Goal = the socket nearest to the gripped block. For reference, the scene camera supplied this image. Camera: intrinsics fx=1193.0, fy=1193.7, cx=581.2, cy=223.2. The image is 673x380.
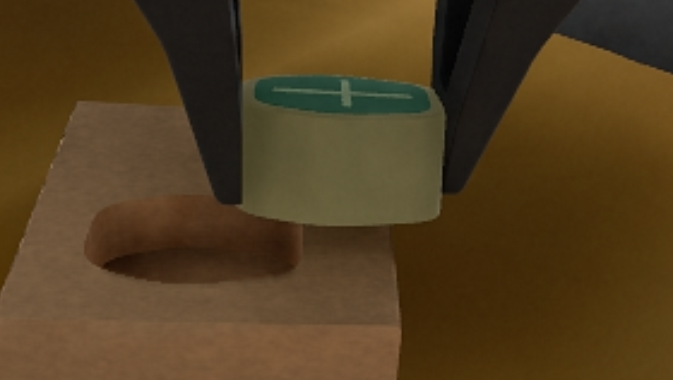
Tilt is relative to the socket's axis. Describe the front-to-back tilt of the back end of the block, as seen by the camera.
Leaning away from the camera
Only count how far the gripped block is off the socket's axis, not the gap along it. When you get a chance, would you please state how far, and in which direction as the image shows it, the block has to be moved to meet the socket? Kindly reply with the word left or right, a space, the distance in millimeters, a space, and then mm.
left 20.5 mm
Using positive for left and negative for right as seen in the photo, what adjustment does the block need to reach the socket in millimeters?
+20.5 mm
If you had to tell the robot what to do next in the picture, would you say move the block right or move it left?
I'd say move it left.
